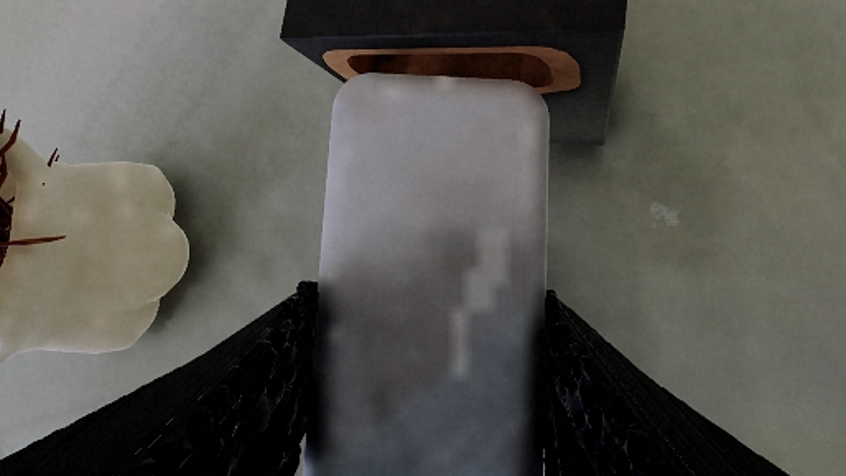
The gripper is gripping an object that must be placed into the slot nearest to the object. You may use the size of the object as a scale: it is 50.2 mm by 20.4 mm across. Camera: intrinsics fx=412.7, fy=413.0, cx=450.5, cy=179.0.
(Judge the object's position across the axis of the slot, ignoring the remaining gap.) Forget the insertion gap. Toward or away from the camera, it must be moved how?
Away from the camera

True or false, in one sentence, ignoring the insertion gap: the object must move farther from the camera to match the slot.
True, it must move farther from the camera.

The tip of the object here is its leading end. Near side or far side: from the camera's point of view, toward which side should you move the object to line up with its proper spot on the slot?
Far side

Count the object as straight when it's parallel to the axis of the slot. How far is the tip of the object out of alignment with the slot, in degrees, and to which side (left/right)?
5.0 degrees, left

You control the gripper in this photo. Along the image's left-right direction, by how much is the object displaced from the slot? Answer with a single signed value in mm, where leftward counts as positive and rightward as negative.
+0.6 mm

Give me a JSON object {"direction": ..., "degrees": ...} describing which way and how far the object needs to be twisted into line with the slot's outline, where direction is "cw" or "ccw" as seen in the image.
{"direction": "ccw", "degrees": 19.2}

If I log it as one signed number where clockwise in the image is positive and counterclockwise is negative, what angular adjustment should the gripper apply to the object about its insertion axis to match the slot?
-19.2°

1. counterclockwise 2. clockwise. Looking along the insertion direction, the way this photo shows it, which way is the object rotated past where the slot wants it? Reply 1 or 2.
2
